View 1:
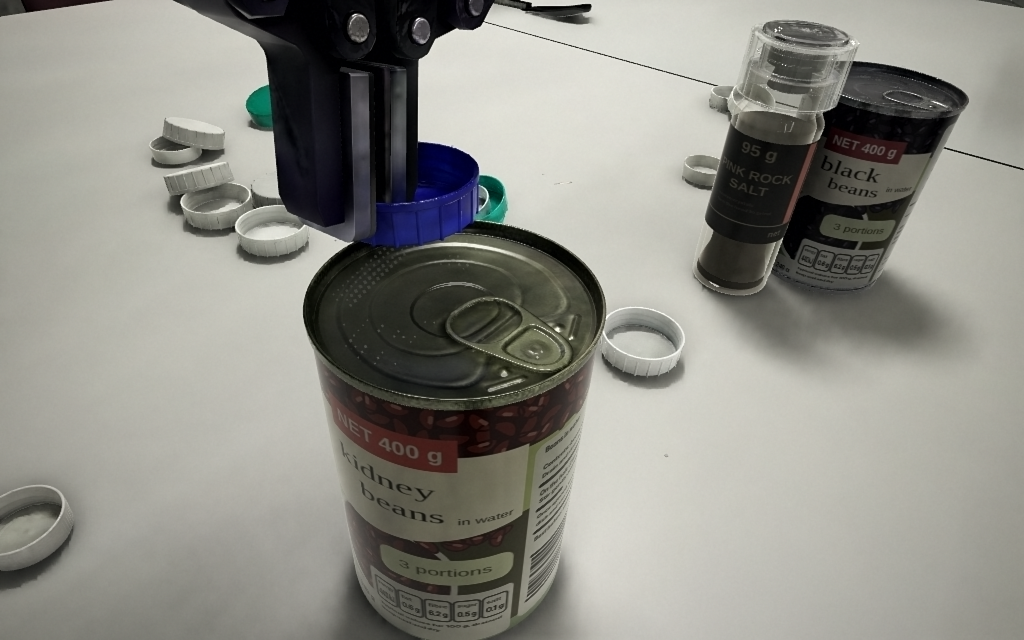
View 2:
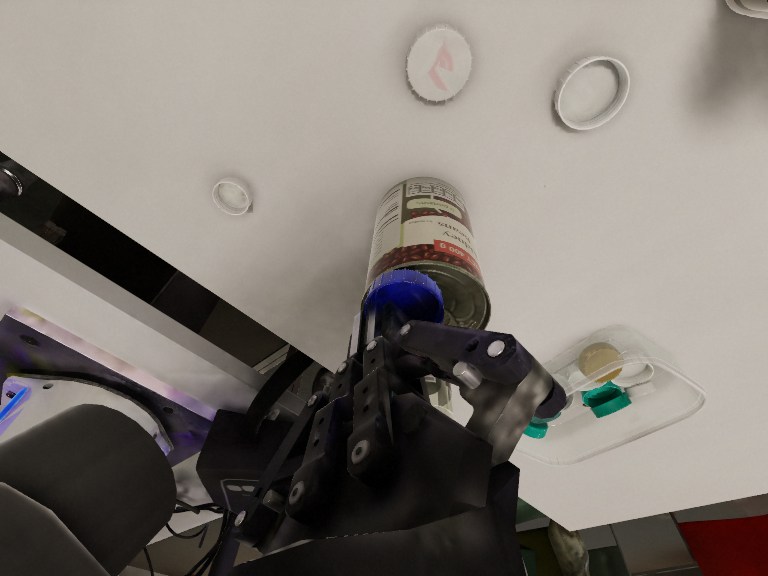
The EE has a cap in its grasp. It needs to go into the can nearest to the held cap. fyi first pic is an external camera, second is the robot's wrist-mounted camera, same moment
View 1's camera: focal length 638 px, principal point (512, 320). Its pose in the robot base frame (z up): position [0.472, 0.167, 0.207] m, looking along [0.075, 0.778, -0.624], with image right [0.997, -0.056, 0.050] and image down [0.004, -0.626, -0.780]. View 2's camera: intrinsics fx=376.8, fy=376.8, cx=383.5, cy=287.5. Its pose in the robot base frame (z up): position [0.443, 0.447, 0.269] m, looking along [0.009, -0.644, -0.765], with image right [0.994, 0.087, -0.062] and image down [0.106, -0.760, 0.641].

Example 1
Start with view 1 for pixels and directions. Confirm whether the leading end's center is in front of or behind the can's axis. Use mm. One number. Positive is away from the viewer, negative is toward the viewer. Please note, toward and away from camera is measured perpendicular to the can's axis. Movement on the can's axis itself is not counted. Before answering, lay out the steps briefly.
View 1: leading end at (404, 211), can at (457, 293)
View 2: leading end at (404, 298), can at (424, 315)
Let g be the gap along the axis, d the offset away from view 1's camera, and s the offset to the right in view 1
s ≈ -12.7 mm
In view 1 it looks 21.5 mm out along the axis: 0.8 g + 0.59 d + 0.03 s = 21.5
In view 2 it looks -8.9 mm out along the axis: 0.7 g - 0.71 d + 0.08 s = -8.9
Solving: g = 11.1 mm, d = 22.0 mm
So: +22.0

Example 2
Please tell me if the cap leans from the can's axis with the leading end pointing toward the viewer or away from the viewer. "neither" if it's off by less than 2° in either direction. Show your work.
If it were straight, the cap would be seen about 61° from end-on
It's seen about 64° from end-on
Its rear end leans 64 - 61 = 3° away from the viewer, so its leading end points toward the viewer
So: toward

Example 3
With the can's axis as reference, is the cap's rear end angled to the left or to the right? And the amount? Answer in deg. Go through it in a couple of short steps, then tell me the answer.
Leading end at (404, 211)
10 mm back along its center line: (401, 176)
If it were straight, that would be at (402, 177)
The difference has a component of 1.5 px to the left
At about 3.98 px/mm, that's 1.5 / 3.98 = 0.4 mm
Its rear end leans asin(0.4 / 10) = 2° that way, so its leading end points to the right
So: 2° left
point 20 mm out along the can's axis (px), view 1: (457, 223)
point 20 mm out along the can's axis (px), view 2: (425, 341)
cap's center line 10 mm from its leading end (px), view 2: (403, 311)
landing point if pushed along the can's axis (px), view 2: (405, 285)
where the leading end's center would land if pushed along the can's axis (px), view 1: (407, 247)
